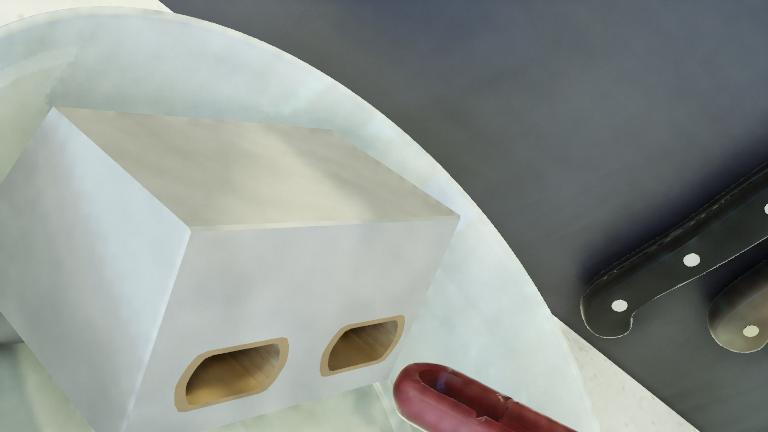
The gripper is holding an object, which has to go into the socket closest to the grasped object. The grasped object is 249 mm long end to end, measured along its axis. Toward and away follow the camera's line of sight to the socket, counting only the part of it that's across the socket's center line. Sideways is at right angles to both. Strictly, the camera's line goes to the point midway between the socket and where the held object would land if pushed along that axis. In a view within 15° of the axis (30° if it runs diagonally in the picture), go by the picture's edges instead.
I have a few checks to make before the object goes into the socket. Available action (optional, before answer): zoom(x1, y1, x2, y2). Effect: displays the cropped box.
zoom(270, 162, 540, 432)
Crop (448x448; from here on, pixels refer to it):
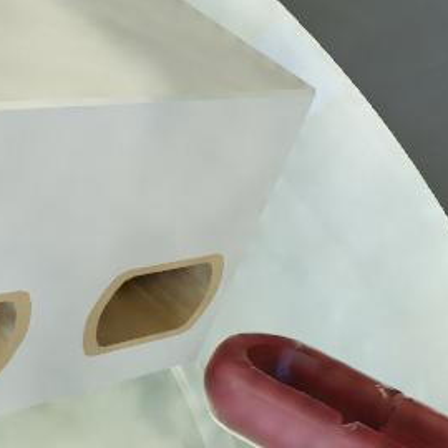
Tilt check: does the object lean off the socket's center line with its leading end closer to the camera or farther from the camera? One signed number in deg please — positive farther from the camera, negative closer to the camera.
0
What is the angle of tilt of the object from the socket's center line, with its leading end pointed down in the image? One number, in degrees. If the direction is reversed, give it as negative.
11
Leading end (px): [215, 357]
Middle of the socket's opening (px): [155, 303]
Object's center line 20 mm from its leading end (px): [342, 425]
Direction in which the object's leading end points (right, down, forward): [-0.79, -0.33, 0.51]
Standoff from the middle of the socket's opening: 12.4 mm
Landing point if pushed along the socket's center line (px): [153, 304]
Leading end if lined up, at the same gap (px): [217, 356]
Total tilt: 11 degrees
